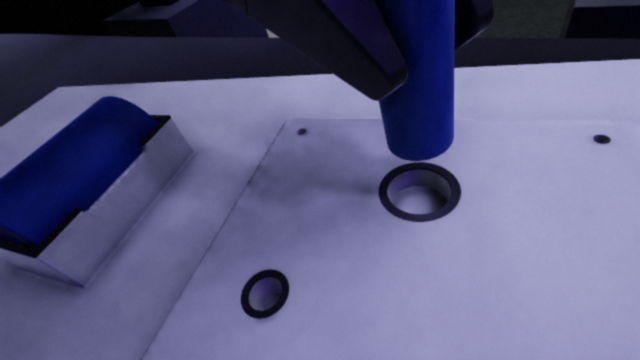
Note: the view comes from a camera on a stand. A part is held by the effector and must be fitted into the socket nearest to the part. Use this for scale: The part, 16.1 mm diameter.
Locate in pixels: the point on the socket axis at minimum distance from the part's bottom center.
[417, 149]

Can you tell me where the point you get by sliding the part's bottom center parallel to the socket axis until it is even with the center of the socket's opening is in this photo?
[420, 179]

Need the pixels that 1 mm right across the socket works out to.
3.7

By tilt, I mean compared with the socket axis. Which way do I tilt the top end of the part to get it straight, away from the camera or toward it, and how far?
Away from the camera, 2 degrees

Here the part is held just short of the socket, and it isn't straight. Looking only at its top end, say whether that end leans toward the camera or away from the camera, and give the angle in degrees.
Toward the camera, 2°

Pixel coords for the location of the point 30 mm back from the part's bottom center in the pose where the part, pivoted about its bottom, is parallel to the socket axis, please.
[417, 17]

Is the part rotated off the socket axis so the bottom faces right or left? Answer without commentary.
right

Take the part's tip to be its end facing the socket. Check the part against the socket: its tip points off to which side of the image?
Right

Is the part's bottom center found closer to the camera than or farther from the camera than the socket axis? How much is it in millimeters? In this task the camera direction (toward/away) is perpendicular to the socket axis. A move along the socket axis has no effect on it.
farther, 3.7 mm

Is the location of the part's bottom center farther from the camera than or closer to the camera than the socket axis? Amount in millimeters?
farther, 3.7 mm

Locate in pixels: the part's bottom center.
[419, 139]

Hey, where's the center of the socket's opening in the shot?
[418, 189]

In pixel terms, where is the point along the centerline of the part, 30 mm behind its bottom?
[408, 22]

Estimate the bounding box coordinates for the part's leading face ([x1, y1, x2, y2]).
[387, 118, 453, 162]
